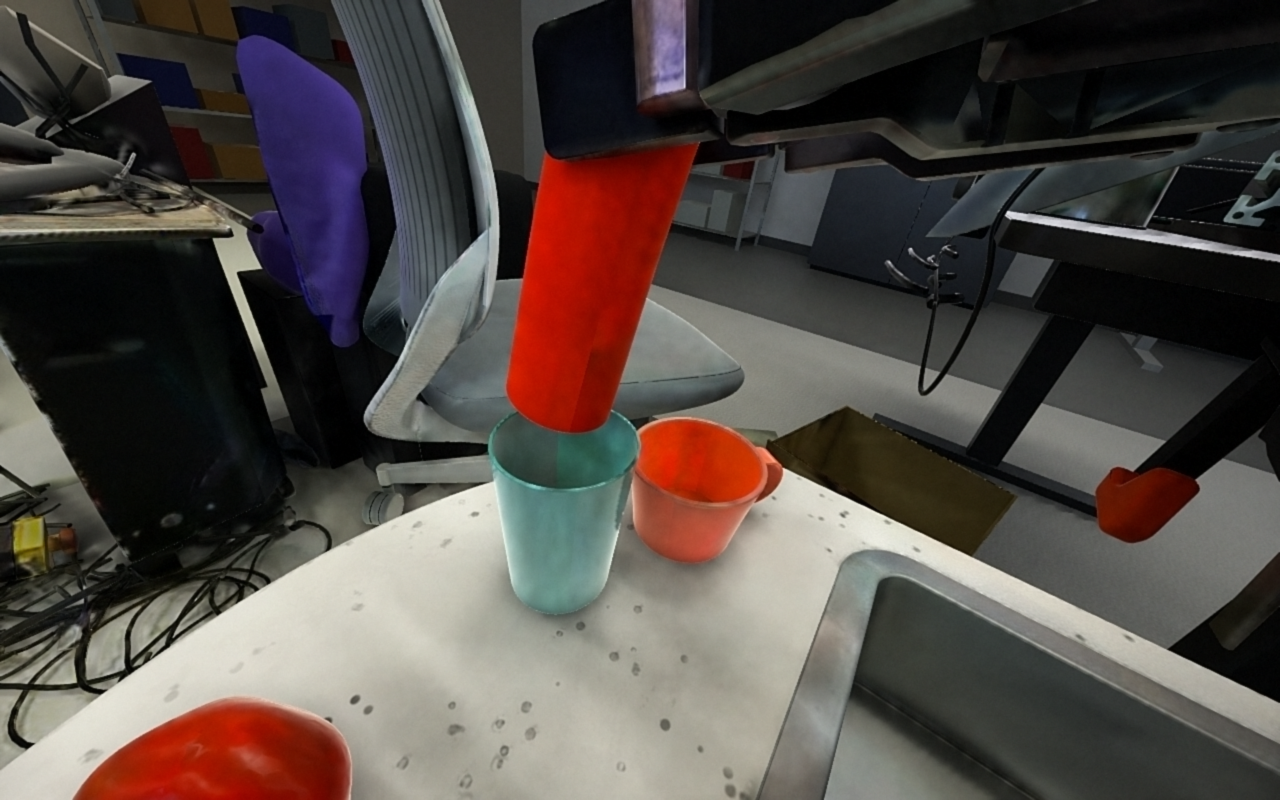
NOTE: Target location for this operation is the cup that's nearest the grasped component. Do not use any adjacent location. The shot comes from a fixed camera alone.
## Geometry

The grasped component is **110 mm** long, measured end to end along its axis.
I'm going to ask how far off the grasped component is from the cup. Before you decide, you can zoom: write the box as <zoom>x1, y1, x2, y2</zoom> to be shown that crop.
<zoom>310, 10, 860, 560</zoom>
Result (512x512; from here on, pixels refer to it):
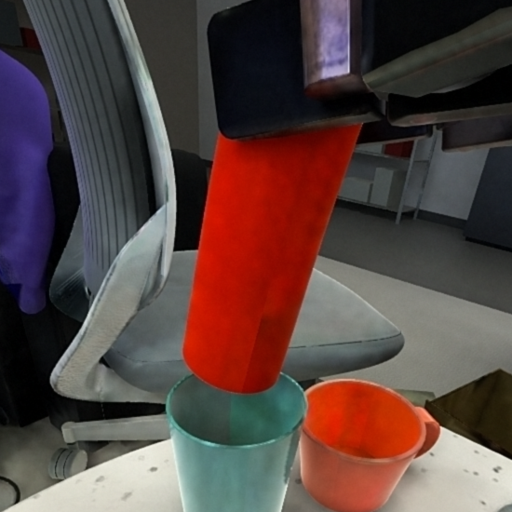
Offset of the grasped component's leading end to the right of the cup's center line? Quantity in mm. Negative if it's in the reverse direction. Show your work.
Lower end at (231, 363), cup at (239, 399)
Gap along the axis ≈ 9.9 mm
Pushed straight in, it lands at (231, 386)
Its miss has a component of 8.8 px to the left
Scale that way ≈ 2.89 px/mm
Offset = 8.8 / 2.89 = 3.0 mm
=> -3.0
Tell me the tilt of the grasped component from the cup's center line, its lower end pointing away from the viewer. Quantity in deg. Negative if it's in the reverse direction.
3
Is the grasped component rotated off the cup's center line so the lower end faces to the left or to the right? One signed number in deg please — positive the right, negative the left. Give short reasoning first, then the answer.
Lower end at (231, 363)
50 mm back along its center line: (279, 224)
If it were straight, that would be at (235, 212)
The difference has a component of 44.7 px to the right
At about 3.56 px/mm, that's 44.7 / 3.56 = 12.6 mm
Its tail end leans asin(12.6 / 50) = 15° that way, so its lower end points to the left
=> -15
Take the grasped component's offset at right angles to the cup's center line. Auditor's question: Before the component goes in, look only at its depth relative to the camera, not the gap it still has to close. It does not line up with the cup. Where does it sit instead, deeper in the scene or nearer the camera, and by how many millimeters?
Deeper in the scene, 7.7 mm
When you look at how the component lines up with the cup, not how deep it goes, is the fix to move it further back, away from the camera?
No
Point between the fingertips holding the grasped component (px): (268, 91)
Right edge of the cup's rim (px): (305, 400)
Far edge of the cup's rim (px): (240, 363)
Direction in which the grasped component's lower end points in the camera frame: [-0.37, 0.79, 0.50]
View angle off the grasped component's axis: 56°
